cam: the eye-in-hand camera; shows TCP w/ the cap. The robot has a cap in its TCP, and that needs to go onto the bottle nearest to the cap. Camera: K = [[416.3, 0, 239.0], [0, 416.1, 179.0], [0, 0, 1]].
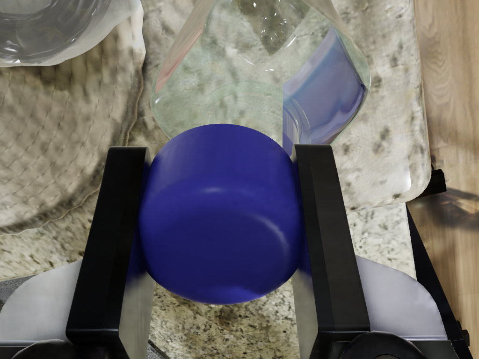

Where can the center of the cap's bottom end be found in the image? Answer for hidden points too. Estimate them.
(222, 188)
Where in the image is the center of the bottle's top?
(244, 168)
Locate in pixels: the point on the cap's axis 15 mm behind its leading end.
(221, 238)
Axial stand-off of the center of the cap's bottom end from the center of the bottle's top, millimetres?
9 mm
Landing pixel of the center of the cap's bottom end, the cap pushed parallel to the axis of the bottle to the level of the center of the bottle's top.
(228, 166)
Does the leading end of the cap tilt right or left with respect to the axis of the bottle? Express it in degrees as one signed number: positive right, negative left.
-7
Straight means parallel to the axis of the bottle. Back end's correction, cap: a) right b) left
b
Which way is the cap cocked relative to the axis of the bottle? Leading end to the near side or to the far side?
near side
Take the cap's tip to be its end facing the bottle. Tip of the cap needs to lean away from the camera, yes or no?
Yes
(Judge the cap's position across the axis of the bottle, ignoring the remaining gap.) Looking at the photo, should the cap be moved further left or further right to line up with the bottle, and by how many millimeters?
Further right, 4 mm
